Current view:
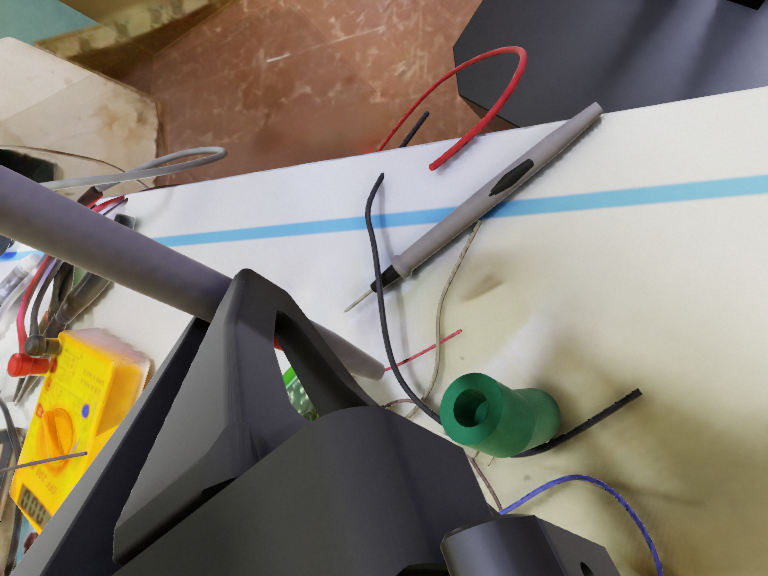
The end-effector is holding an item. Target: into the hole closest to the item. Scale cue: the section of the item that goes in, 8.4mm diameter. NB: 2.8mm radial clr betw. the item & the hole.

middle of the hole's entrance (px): (470, 407)
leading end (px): (377, 371)
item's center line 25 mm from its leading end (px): (325, 348)
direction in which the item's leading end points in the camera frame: [0.56, 0.37, 0.74]
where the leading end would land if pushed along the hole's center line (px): (456, 408)
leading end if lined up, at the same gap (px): (392, 370)
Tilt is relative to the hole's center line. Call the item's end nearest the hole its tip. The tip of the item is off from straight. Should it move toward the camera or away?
toward
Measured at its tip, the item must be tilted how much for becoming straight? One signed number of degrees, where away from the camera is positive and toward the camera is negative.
-4°
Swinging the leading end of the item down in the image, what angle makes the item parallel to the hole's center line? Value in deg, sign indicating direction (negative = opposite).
0
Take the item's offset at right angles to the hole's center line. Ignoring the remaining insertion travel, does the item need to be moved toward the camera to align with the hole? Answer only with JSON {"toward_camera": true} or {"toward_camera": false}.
{"toward_camera": true}
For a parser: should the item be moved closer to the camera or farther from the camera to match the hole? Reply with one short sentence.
It should be moved closer to the camera.
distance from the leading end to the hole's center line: 5.9 mm
